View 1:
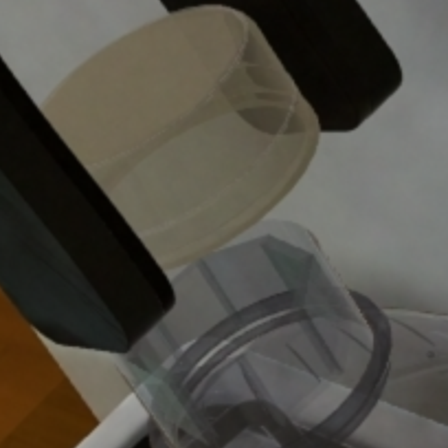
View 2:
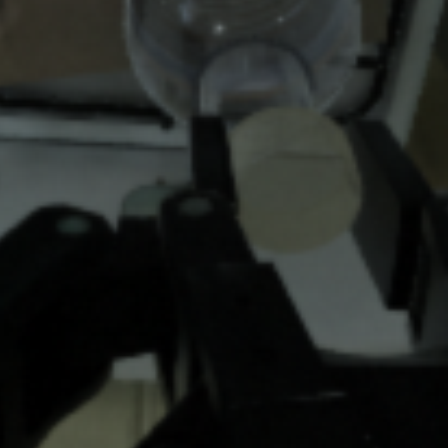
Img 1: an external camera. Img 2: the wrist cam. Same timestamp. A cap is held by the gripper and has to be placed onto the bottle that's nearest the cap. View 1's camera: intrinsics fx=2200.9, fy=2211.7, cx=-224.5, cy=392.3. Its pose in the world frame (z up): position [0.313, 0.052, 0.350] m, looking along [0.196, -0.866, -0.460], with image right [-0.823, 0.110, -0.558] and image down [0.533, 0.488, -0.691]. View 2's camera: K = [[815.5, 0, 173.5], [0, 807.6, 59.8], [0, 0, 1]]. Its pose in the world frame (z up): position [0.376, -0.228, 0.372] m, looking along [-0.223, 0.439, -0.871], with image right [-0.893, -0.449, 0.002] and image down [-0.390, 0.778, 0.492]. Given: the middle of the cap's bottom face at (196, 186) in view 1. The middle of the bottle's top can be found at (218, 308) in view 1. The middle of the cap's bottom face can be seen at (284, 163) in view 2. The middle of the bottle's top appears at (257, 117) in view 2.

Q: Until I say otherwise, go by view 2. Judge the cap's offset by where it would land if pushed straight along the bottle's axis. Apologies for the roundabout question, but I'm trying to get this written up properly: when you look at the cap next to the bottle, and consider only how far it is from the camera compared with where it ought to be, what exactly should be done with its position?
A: Move it closer to the camera

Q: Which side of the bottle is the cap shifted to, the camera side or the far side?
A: The far side, 3.0 mm.

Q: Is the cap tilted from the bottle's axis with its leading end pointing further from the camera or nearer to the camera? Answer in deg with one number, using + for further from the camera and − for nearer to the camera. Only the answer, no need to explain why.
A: 2

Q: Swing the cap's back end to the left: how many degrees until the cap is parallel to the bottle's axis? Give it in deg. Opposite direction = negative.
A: 1

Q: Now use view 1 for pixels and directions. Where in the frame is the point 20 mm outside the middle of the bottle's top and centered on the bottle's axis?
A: (126, 167)

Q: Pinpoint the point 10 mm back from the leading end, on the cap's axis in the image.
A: (148, 111)

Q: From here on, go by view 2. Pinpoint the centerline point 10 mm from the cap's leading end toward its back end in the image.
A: (291, 192)

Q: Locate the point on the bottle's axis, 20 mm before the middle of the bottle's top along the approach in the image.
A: (267, 173)

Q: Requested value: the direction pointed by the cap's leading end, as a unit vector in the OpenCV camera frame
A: [-0.02, -0.46, 0.89]

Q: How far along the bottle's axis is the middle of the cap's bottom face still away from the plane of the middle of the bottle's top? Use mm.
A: 13.8 mm

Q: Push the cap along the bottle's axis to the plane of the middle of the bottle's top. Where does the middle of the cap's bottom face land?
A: (276, 125)

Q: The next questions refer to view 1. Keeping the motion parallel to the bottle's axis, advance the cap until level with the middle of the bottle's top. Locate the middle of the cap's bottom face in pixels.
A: (257, 283)
